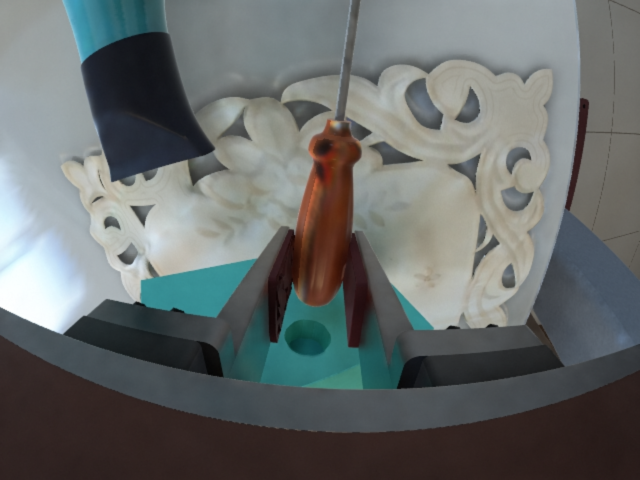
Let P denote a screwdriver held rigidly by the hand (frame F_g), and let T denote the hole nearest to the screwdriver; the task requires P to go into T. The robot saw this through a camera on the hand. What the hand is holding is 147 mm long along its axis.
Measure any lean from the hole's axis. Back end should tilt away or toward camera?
toward
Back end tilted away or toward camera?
away
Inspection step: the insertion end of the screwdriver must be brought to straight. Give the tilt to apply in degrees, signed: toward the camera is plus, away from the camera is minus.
-3°
